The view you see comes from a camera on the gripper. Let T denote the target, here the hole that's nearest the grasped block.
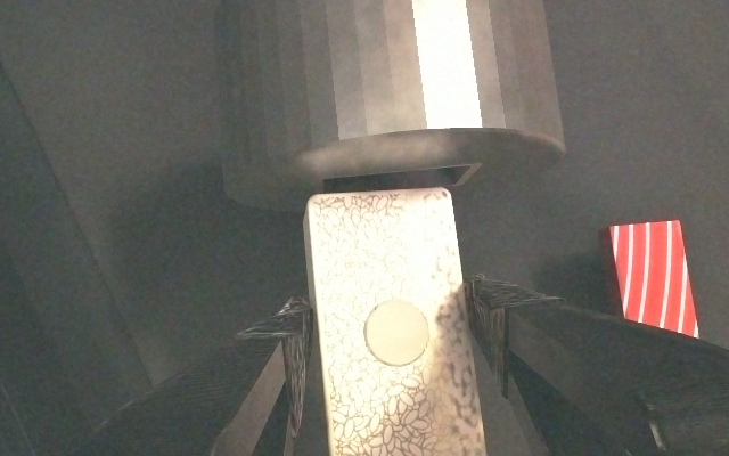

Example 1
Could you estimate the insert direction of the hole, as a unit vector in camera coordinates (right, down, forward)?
[-0.10, -0.99, 0.13]

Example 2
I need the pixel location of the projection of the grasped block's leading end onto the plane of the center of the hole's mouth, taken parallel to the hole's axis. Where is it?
(370, 180)

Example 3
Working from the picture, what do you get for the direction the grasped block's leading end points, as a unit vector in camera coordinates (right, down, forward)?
[-0.10, -0.97, 0.22]

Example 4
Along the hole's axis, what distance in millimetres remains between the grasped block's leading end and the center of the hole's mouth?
5.7 mm

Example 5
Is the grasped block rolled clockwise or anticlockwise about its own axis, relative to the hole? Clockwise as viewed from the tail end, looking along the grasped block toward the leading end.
Clockwise

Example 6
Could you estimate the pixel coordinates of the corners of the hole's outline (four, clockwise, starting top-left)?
(321, 179), (472, 165), (454, 184), (324, 197)

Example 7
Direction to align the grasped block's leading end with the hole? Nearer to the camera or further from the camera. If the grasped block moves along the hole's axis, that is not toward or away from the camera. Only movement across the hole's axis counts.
Further

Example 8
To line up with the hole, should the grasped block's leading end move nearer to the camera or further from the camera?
Further

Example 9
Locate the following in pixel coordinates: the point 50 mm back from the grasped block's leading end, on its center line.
(394, 393)

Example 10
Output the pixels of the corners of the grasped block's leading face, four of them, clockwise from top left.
(307, 193), (449, 185), (427, 207), (303, 215)

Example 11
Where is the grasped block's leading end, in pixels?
(373, 201)

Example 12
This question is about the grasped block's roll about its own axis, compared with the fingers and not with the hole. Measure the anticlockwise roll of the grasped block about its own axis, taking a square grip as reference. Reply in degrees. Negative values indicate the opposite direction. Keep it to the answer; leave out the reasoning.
-9

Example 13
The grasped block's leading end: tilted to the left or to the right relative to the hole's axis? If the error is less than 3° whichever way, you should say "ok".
ok

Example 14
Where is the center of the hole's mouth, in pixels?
(393, 182)

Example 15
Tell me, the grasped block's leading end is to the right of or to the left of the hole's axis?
Left

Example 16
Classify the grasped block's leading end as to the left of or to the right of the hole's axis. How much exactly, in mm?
Left, 6.1 mm

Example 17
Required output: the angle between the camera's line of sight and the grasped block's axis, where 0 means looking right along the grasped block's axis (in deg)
75°

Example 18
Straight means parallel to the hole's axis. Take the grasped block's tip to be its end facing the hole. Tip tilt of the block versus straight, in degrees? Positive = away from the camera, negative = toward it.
+5°

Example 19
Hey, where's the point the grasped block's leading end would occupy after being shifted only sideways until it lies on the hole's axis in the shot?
(395, 202)
